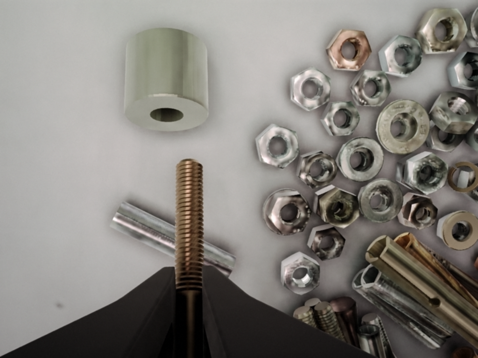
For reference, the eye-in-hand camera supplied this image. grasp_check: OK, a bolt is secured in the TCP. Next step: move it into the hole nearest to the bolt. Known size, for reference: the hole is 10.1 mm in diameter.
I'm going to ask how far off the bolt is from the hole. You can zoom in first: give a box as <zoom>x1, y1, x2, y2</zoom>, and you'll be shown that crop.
<zoom>20, 30, 270, 280</zoom>
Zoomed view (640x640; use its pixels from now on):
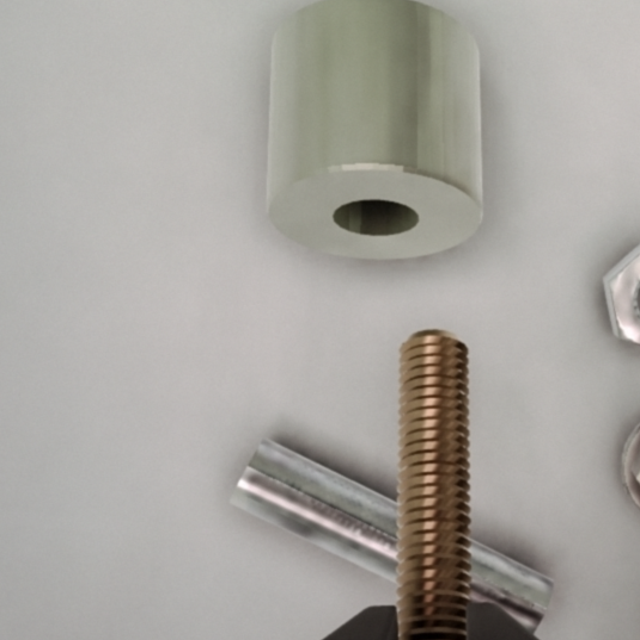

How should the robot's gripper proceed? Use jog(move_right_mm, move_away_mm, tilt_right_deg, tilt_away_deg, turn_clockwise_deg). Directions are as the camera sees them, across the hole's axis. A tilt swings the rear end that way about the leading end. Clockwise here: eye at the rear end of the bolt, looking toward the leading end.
jog(-6.6, 3.3, 1, 9, 0)

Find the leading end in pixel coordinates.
[433, 342]

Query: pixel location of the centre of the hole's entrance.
[376, 218]

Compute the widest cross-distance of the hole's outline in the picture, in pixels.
87 px

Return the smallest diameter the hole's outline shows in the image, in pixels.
36 px

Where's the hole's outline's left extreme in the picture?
[332, 217]

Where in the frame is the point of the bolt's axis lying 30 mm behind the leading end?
[434, 604]

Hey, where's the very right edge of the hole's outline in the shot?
[419, 219]

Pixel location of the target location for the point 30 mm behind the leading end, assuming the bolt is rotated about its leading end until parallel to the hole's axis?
[436, 612]

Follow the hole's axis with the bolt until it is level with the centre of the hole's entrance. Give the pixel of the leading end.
[432, 207]
